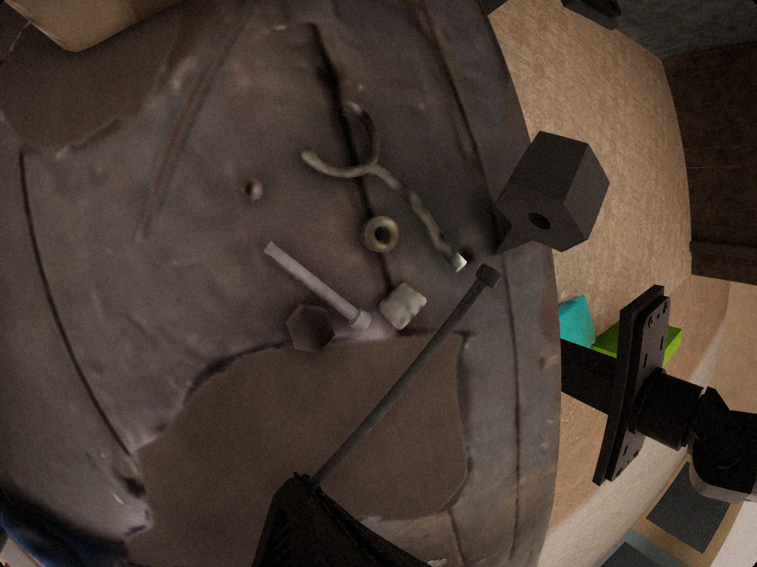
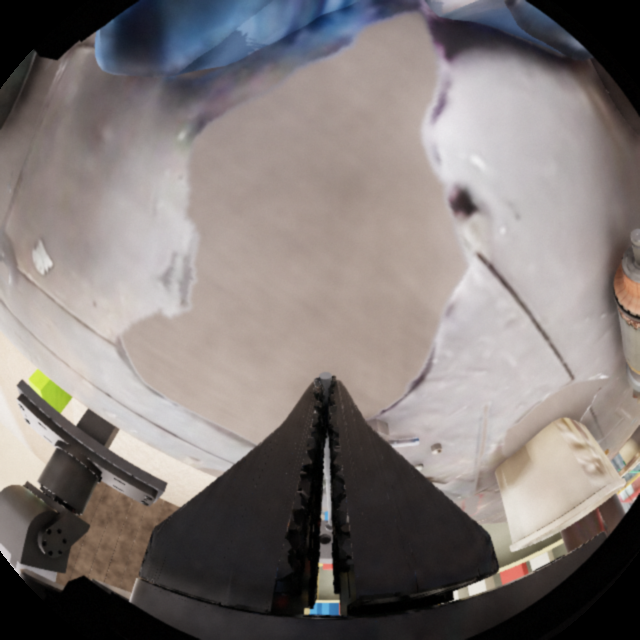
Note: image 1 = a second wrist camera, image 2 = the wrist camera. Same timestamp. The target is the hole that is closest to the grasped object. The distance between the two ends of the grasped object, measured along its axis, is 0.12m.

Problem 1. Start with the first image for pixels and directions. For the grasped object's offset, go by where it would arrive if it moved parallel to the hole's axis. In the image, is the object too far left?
Yes
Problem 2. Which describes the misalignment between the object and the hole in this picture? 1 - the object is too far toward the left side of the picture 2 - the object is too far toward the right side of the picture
1
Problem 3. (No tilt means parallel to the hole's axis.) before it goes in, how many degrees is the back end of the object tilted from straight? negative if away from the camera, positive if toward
-5°
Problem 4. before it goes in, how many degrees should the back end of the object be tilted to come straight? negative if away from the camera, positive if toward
+5°
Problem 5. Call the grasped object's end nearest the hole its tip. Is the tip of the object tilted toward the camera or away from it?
toward
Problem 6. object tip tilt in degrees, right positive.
4
